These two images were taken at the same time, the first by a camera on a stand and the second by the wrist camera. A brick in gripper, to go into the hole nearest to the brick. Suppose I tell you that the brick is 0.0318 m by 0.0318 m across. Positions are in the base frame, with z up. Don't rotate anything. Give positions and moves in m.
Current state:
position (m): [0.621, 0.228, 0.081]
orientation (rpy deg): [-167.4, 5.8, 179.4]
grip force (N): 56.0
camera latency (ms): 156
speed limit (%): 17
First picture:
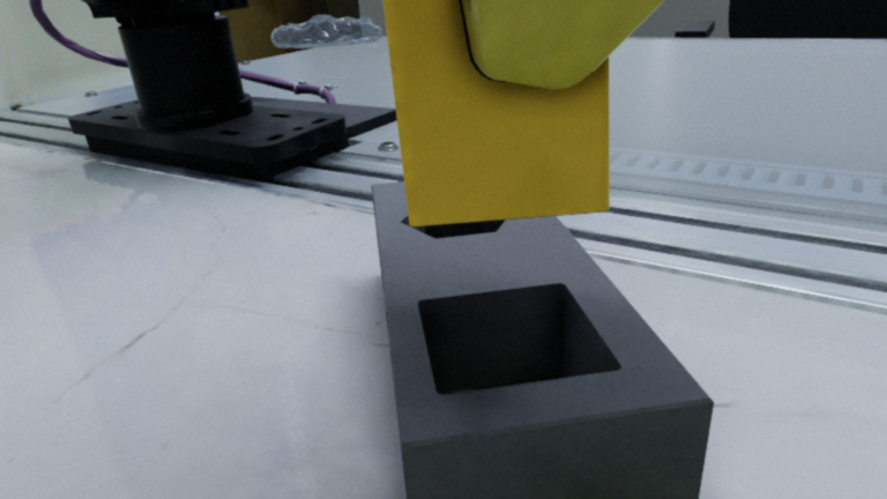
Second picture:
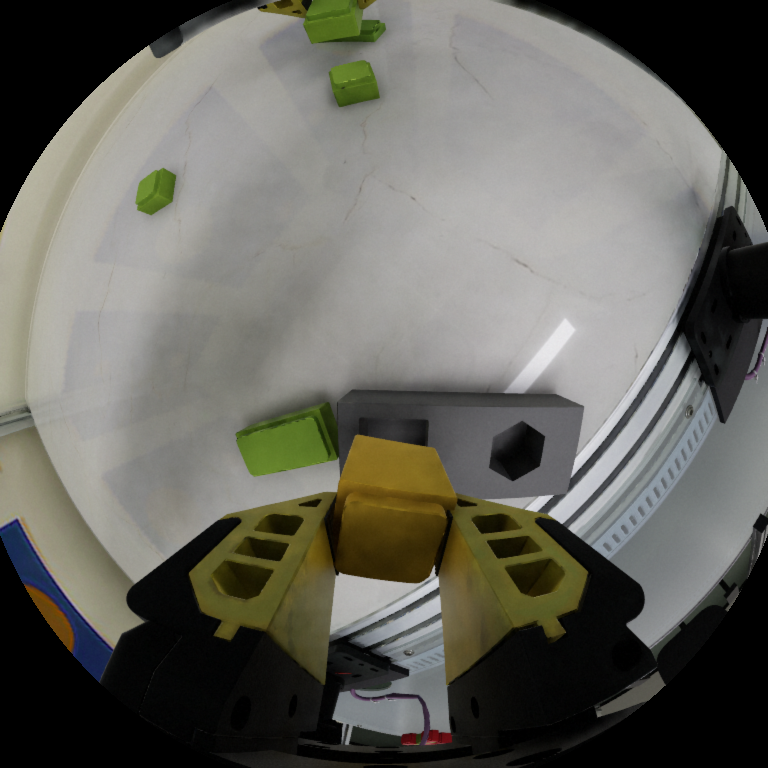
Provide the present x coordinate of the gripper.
0.621 m

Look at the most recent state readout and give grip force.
56.0 N
